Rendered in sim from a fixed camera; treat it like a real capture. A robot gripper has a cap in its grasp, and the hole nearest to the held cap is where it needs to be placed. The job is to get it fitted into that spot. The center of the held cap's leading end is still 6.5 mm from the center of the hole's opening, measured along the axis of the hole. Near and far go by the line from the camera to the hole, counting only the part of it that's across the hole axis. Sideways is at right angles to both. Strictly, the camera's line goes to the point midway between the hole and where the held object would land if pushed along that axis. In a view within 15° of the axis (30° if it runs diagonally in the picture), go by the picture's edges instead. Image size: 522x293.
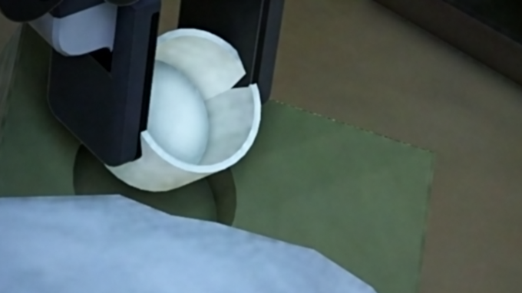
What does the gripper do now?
Swing the cap's rear end 12.4 degrees left and 3.9 degrees farther from the camera, pivoting on its leading end. Move the cap 8.7 mm right and 5.5 mm closer to the camera. Then guide it straight in.
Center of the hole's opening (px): [155, 187]
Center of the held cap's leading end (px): [148, 122]
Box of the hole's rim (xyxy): [72, 108, 236, 267]
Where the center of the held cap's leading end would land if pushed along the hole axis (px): [136, 136]
